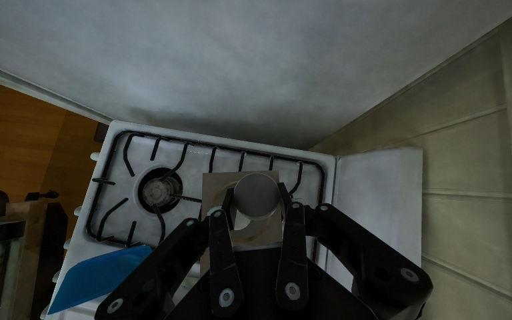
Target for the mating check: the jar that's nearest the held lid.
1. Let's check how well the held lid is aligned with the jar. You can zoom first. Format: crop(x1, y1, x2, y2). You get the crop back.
crop(200, 130, 330, 260)
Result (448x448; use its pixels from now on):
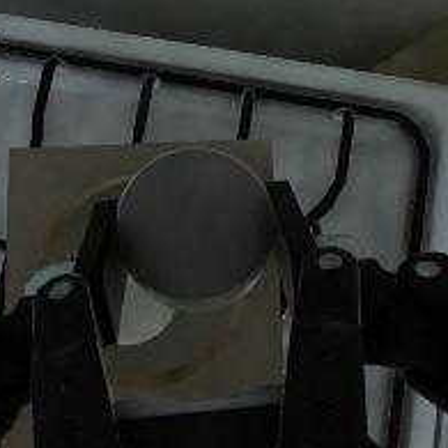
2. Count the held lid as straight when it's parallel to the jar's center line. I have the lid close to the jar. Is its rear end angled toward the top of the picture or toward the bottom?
Top
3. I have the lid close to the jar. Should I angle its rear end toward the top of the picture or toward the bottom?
Bottom
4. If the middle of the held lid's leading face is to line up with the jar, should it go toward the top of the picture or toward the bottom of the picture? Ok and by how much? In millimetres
down, 22 mm
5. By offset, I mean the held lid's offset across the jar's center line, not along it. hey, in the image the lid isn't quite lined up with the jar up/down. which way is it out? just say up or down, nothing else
up
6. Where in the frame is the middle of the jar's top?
[125, 287]
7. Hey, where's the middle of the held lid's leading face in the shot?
[196, 232]
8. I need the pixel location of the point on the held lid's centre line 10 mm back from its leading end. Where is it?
[194, 222]
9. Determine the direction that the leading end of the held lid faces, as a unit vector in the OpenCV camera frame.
[0.05, 0.49, 0.87]
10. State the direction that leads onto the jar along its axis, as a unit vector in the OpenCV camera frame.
[0.02, 0.15, 0.99]
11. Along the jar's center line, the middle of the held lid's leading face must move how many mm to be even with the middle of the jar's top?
Hard to tell from nearly end-on: about 22 to 43 mm. A side view would help.
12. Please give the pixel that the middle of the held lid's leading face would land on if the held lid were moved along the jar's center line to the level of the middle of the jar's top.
[197, 223]
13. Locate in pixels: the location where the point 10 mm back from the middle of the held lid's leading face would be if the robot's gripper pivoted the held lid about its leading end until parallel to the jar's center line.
[195, 236]
